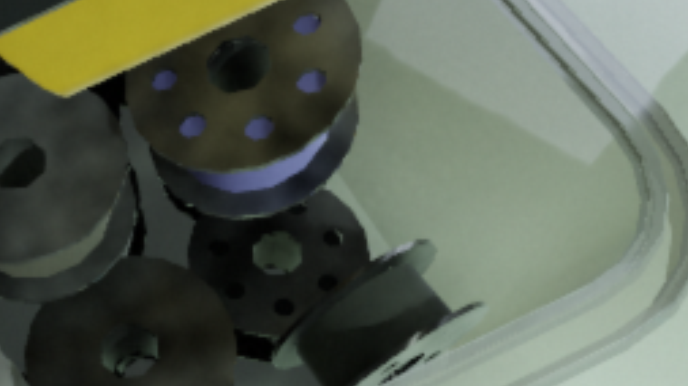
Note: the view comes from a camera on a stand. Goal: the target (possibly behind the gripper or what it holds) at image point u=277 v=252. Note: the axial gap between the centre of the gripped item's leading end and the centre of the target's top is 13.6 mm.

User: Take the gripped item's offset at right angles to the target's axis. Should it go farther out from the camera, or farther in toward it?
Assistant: Farther in toward the camera, 6 mm.

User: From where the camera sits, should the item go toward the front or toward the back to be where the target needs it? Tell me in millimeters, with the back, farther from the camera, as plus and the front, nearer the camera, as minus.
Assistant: -6 mm

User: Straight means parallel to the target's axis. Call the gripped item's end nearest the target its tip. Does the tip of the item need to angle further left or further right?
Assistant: Further left

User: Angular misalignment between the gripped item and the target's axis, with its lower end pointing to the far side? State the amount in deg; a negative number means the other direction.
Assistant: +6
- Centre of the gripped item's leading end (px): [250, 124]
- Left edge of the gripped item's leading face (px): [150, 126]
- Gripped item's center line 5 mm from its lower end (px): [243, 92]
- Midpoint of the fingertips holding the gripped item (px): [219, 1]
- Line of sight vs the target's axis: 30 degrees
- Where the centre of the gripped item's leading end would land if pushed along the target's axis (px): [243, 202]
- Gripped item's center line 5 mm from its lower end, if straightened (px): [253, 87]
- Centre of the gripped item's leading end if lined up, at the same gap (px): [291, 182]
